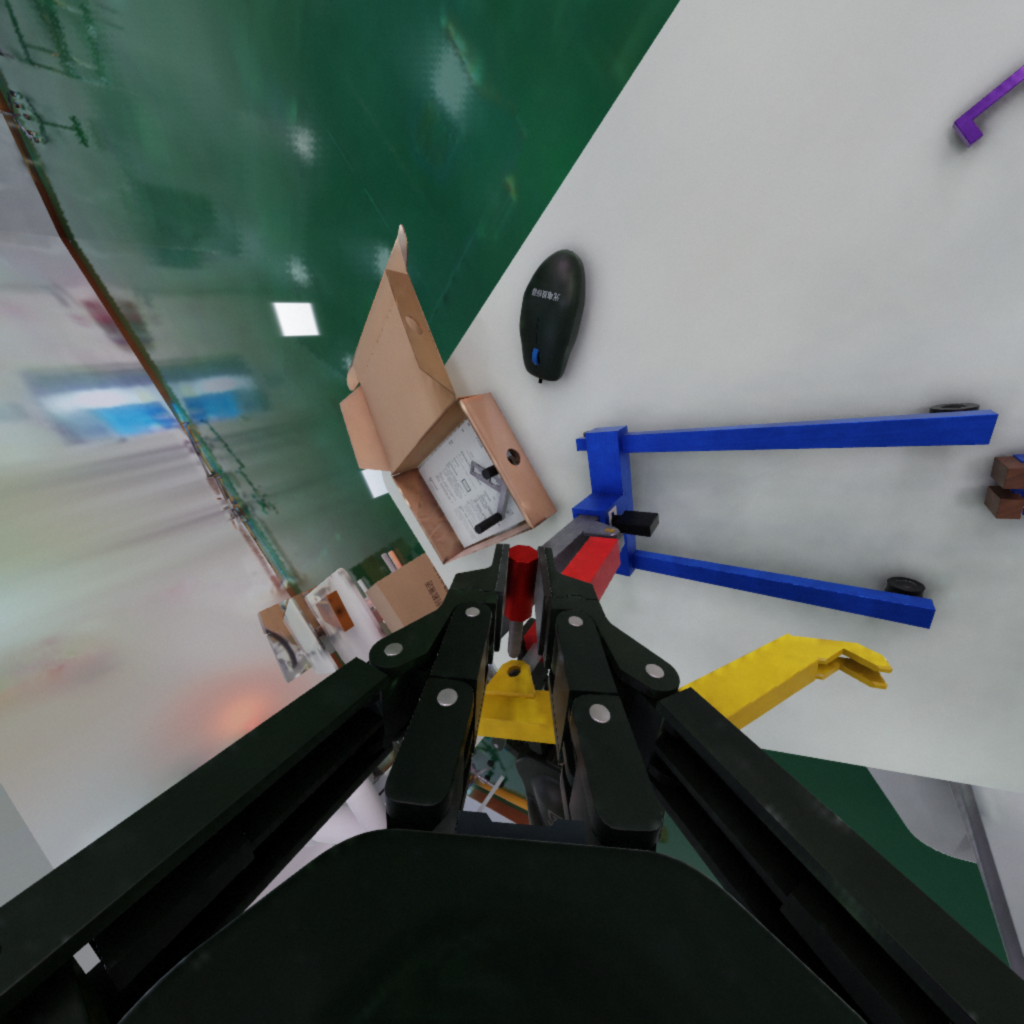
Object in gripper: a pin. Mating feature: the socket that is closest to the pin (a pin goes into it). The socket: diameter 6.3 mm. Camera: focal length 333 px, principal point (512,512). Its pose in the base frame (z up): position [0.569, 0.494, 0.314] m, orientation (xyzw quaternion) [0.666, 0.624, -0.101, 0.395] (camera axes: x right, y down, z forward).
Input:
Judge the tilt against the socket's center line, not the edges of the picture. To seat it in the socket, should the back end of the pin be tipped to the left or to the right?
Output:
left

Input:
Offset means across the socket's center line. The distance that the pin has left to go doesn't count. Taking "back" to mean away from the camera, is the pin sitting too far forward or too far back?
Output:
too far forward

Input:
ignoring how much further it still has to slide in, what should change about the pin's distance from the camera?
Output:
make it farther

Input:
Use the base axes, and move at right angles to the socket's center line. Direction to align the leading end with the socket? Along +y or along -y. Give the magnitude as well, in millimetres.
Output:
2.9 mm -y

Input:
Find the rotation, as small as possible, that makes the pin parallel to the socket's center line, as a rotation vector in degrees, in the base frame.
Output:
[0, 5, 15]

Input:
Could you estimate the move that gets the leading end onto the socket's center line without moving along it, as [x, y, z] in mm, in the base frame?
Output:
[0.0, -2.9, -0.2]

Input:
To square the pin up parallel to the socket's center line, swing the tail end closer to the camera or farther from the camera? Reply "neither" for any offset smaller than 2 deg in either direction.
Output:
Farther

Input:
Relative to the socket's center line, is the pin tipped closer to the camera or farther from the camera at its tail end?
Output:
Closer

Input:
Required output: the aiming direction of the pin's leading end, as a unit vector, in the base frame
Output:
[0.96, -0.25, 0.10]

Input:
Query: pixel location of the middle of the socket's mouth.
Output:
(513,670)

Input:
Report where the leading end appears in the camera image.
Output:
(513,654)

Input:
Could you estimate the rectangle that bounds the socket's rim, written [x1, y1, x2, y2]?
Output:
[507, 665, 520, 675]

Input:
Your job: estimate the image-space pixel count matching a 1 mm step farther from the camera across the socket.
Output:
1.6

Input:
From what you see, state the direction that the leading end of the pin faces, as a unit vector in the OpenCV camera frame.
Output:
[-0.06, 0.89, 0.44]

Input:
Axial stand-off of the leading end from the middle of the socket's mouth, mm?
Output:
11.5 mm

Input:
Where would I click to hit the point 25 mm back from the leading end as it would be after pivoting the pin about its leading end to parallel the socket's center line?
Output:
(503,610)

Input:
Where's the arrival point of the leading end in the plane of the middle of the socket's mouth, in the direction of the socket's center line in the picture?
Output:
(518,673)
